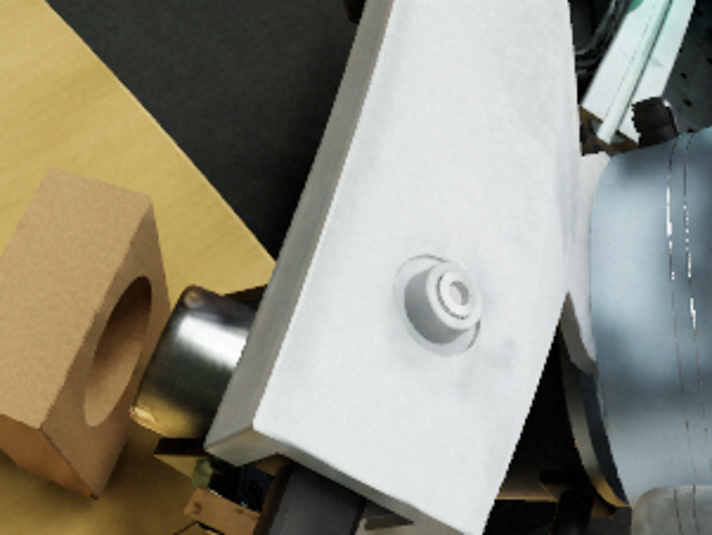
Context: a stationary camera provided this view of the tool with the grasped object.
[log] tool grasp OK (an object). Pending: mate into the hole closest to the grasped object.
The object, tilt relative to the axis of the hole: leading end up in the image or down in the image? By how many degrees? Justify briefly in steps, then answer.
Leading end at [158, 349]
20 mm back along its center line: [205, 371]
If it were straight, that would be at [206, 366]
The difference has a component of 4.2 px down in the image
At about 2.64 px/mm, that's 4.2 / 2.64 = 1.6 mm
Its tail end leans asin(1.6 / 20) = 5° that way, so its leading end points up in the image
=> Up, 5°

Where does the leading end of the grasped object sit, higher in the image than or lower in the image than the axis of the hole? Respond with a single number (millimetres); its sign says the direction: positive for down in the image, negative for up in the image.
-5.8

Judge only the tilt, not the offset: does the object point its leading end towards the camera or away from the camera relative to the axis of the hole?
Towards

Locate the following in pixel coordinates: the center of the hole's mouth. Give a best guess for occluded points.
[120, 351]

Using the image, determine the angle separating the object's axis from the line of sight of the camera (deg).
87°

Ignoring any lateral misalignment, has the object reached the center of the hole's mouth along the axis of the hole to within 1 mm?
No

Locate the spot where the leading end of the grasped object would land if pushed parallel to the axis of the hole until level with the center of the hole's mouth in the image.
[132, 339]
